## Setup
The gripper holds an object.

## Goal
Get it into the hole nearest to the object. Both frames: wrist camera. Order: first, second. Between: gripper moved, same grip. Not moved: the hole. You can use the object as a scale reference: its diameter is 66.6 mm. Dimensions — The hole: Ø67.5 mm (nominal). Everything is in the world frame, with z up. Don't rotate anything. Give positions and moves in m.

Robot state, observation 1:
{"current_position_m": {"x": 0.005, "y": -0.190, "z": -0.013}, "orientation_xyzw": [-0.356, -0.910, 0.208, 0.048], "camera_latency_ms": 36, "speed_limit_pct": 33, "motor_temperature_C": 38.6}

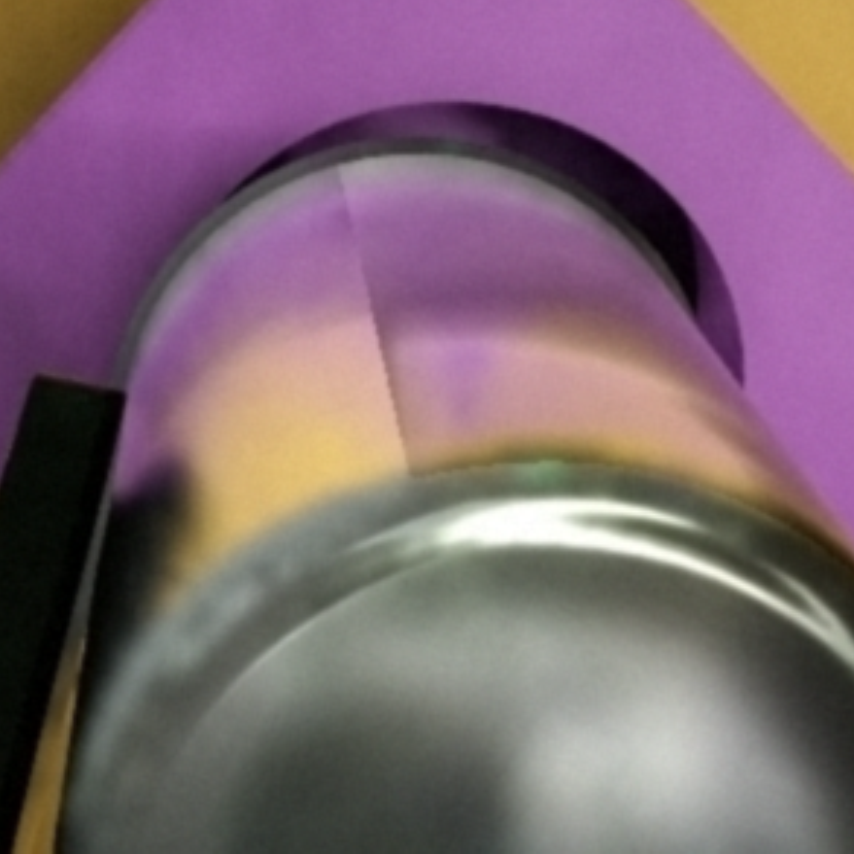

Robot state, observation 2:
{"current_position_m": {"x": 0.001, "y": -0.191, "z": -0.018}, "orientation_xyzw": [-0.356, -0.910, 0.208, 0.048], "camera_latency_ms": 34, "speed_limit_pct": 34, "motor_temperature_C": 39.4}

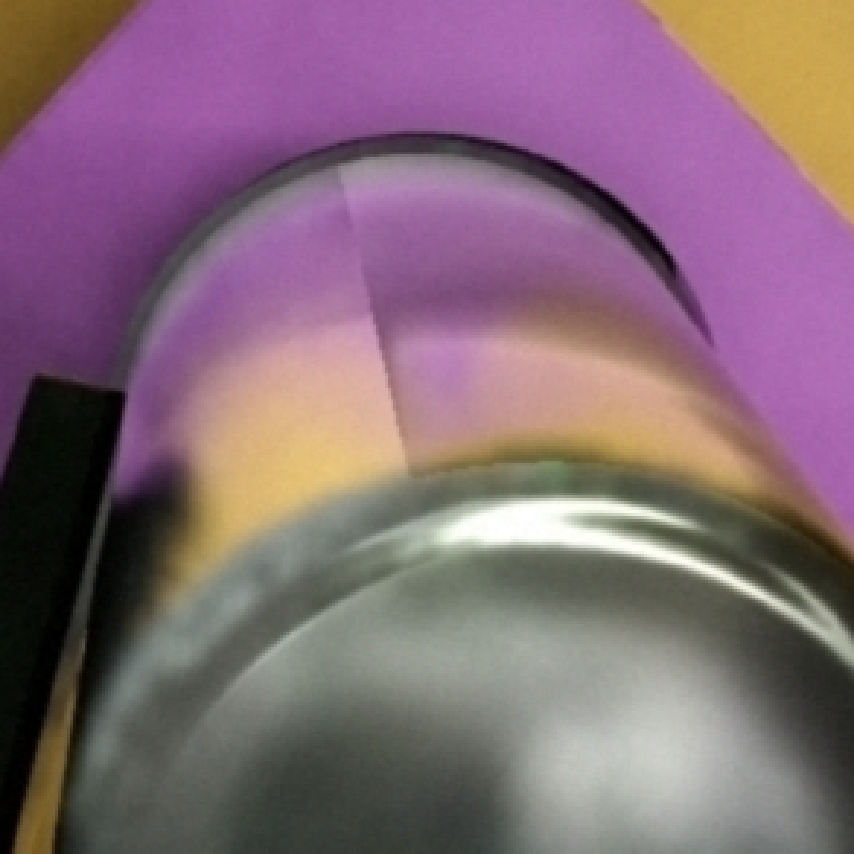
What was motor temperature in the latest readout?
39.4 C
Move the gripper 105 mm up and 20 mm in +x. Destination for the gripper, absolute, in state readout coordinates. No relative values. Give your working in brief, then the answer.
Now at {"x": 0.001, "y": -0.191, "z": -0.018}
Move by {"x": 0.020, "y": 0.000, "z": 0.105}
x: 0.001 + 0.020 = 0.021
y: -0.191 + 0.000 = -0.191
z: -0.018 + 0.105 = 0.087
Answer: {"x": 0.021, "y": -0.191, "z": 0.087}
